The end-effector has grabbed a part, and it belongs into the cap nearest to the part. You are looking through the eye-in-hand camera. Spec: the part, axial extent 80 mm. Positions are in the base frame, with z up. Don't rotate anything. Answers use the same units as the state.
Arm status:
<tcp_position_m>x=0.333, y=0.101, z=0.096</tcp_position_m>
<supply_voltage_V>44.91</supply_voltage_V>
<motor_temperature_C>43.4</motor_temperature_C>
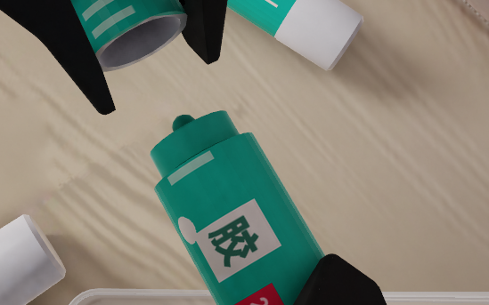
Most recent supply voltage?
44.91 V
